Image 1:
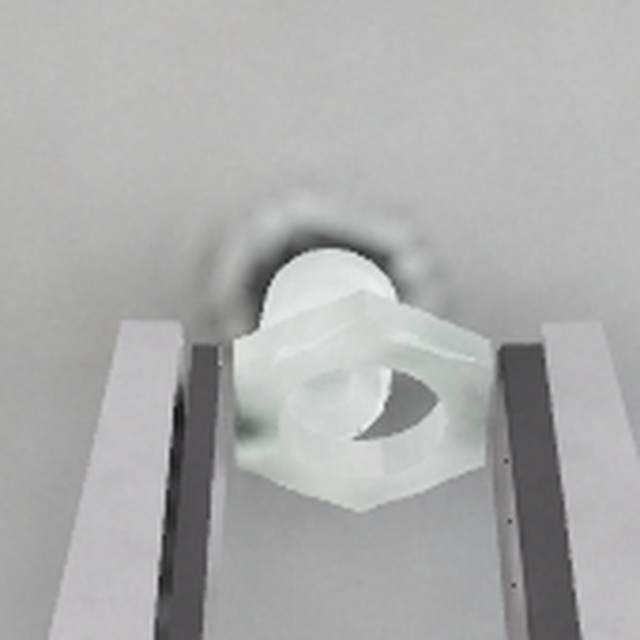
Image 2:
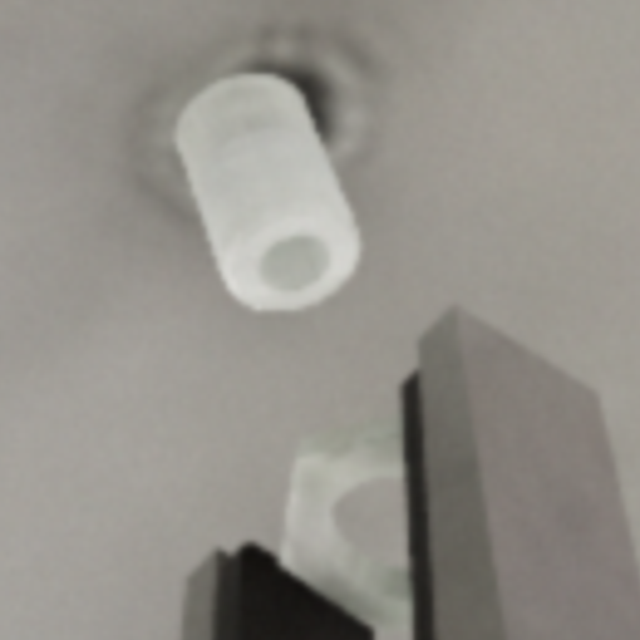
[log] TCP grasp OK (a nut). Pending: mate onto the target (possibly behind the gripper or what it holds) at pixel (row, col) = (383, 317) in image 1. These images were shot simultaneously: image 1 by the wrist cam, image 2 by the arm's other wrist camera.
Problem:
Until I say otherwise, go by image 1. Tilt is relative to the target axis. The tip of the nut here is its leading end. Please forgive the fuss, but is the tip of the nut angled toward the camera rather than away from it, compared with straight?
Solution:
Yes

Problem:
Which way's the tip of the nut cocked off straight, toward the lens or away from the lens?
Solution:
Toward

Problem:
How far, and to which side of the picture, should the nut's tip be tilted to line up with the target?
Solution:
7° to the right

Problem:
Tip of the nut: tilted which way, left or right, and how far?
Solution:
7° to the left

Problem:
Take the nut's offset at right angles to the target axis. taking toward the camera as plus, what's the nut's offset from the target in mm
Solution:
+7.9 mm

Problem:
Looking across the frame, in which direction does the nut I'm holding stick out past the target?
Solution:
To the right.

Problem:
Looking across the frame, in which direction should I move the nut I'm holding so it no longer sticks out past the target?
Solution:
To the left.
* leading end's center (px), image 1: (360, 385)
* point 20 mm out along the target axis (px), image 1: (299, 484)
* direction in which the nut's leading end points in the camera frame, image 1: [0.00, -0.50, 0.87]
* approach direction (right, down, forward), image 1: [0.07, -0.08, 0.99]
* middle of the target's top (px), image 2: (294, 263)
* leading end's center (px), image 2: (406, 509)
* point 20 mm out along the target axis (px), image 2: (365, 450)
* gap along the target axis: 19.7 mm
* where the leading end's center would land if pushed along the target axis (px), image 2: (336, 327)
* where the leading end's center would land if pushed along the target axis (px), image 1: (372, 294)
